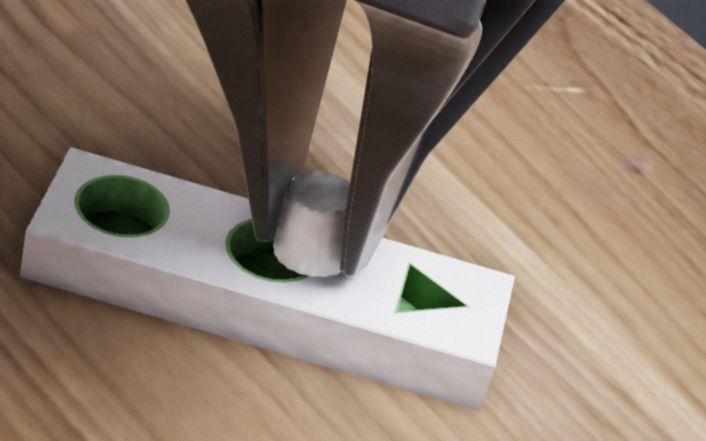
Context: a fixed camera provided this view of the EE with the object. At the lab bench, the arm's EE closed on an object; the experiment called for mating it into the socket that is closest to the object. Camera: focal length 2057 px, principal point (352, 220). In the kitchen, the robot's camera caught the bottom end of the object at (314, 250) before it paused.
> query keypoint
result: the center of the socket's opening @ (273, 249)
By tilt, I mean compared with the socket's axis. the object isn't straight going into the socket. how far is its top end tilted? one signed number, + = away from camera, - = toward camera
+2.1°
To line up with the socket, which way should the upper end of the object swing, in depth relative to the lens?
Toward the lens
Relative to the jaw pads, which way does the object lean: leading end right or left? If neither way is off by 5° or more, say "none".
none
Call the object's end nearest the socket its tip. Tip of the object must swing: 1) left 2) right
1
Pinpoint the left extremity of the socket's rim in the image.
(230, 239)
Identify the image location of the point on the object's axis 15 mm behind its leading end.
(322, 194)
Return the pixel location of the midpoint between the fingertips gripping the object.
(313, 255)
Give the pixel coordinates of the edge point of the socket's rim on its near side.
(265, 277)
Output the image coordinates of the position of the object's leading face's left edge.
(273, 243)
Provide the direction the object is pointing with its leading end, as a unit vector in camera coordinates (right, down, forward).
[-0.13, 0.79, 0.60]
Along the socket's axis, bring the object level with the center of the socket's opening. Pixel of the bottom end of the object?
(312, 257)
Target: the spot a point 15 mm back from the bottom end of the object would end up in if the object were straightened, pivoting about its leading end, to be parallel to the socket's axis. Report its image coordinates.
(327, 197)
